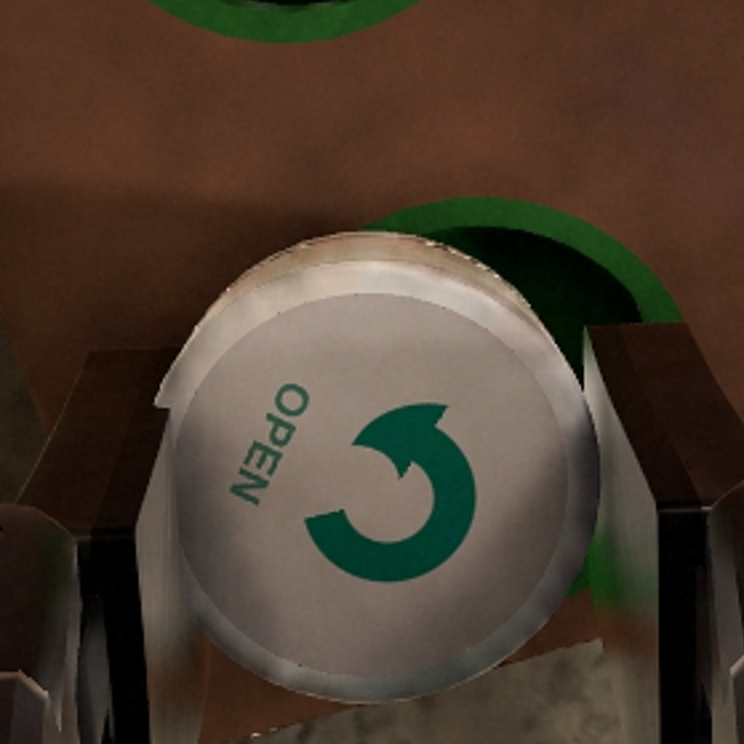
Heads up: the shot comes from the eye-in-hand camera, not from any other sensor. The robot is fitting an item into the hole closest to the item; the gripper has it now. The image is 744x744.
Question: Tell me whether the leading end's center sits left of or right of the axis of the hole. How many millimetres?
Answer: 8.5 mm left
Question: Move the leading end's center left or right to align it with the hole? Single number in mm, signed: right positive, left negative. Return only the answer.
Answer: 8.5
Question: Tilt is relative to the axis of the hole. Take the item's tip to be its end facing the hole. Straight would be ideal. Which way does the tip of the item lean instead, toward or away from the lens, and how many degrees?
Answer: Away from the lens, 7°
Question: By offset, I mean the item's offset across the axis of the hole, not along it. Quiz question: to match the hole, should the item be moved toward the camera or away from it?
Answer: Away from it
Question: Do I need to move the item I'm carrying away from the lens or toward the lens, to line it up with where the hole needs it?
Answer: I need to move it away from the lens.
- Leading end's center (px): [370, 425]
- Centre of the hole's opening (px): [475, 413]
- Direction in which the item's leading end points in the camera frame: [0.04, -0.17, 0.98]
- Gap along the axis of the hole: 9.6 mm
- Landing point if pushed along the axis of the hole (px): [371, 393]
